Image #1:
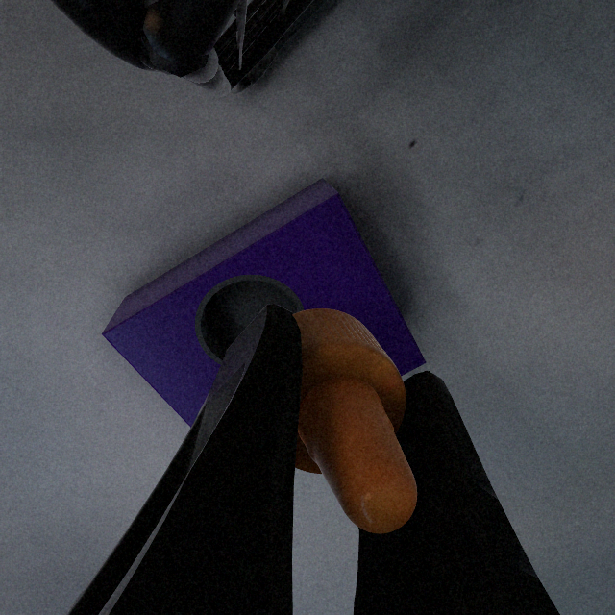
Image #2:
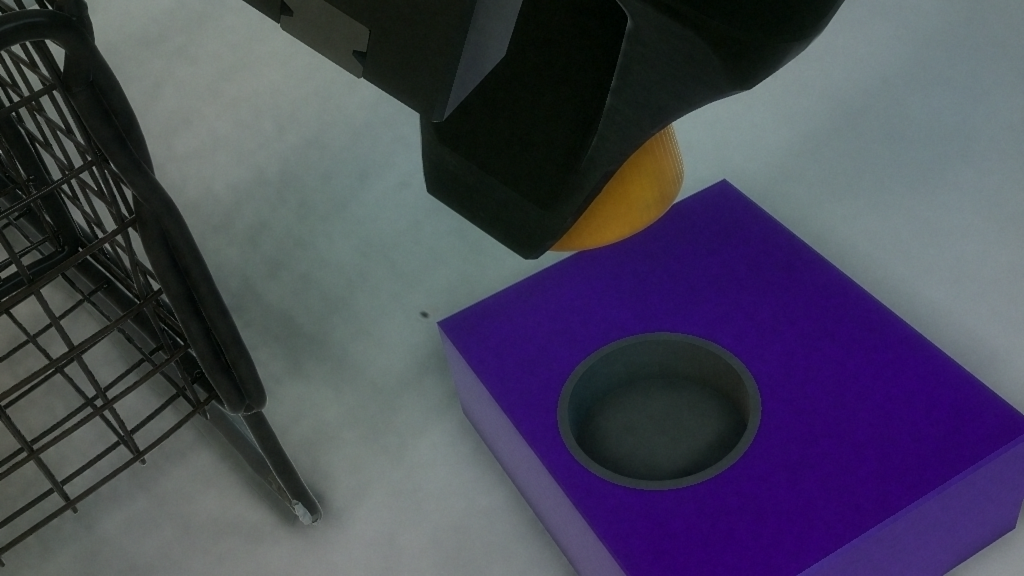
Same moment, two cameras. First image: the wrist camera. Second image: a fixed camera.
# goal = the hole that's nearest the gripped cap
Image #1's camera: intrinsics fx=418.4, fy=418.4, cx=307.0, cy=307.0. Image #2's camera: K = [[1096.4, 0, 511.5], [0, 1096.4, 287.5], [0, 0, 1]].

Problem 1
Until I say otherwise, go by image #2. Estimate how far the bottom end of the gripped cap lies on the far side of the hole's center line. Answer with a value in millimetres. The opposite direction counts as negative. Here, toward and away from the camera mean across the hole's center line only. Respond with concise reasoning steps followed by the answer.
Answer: Image #2: leading end at [590, 192], hole at [657, 406]
Image #1: leading end at [315, 369], hole at [251, 326]
Let g be the gap along the axis, d the offset away from image #2's camera, and s the offset to the right in image #2
s ≈ -6.8 mm
In image #2 it looks 35.7 mm out along the axis: 0.64 g + 0.77 d + 0.02 s = 35.7
In image #1 it looks 15.0 mm across the axis (right is positive): 1.0 d + 0.06 s = 15.0
Solving: g = 37.5 mm, d = 15.4 mm
Answer: +15.4
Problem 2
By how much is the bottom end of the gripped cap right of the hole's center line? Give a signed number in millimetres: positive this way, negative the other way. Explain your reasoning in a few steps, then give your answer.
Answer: Leading end at [590, 192], hole at [657, 406]
Gap along the axis ≈ 37.5 mm
Pushed straight in, it lands at [612, 347]
Its miss has a component of 37.8 px left
Scale that way ≈ 5.52 px/mm
Offset = 37.8 / 5.52 = 6.8 mm
Answer: -6.8
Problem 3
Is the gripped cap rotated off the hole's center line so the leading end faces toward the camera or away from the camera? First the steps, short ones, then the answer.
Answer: Leading end at [590, 192]
10 mm back along its center line: [575, 141]
If it were straight, that would be at [583, 143]
The difference has a component of 3.3 px away from the camera
At about 3.77 px/mm, that's 3.3 / 3.77 = 0.9 mm
Its tail end leans asin(0.9 / 10) = 5° that way, so its leading end points toward the camera
Answer: Toward
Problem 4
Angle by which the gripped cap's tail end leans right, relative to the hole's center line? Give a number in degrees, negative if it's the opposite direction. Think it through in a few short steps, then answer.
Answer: Leading end at [590, 192]
10 mm back along its center line: [575, 141]
If it were straight, that would be at [583, 143]
The difference has a component of 7.4 px left
At about 6.33 px/mm, that's 7.4 / 6.33 = 1.2 mm
Its tail end leans asin(1.2 / 10) = 7° that way, so its leading end points right
Answer: -7
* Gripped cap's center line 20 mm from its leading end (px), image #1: [338, 414]
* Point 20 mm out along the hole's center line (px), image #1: [252, 359]
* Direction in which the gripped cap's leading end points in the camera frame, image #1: [-0.21, -0.31, 0.93]
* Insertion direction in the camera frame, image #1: [-0.13, -0.43, 0.89]
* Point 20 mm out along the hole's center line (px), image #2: [649, 328]
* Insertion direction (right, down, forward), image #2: [0.16, 0.71, 0.68]
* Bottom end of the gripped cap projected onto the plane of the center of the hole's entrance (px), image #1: [298, 303]
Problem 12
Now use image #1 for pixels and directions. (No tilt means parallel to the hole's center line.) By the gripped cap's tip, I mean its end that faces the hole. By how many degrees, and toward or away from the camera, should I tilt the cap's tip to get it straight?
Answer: 6 degrees, toward the camera.
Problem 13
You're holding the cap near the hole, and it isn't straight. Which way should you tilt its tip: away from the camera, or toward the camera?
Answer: toward
